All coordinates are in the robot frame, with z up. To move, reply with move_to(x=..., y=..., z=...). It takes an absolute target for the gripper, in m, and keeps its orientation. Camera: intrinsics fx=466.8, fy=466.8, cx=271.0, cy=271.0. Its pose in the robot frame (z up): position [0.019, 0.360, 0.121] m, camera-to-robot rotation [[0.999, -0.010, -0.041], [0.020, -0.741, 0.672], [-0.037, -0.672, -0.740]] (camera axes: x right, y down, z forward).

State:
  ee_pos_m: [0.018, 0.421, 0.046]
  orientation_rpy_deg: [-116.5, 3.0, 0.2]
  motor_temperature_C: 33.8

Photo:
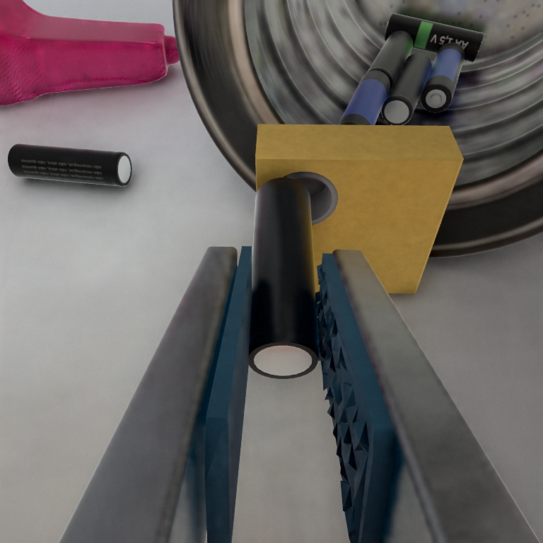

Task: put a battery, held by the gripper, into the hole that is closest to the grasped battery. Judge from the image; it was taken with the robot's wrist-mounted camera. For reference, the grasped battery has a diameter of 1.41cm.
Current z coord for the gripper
0.046 m
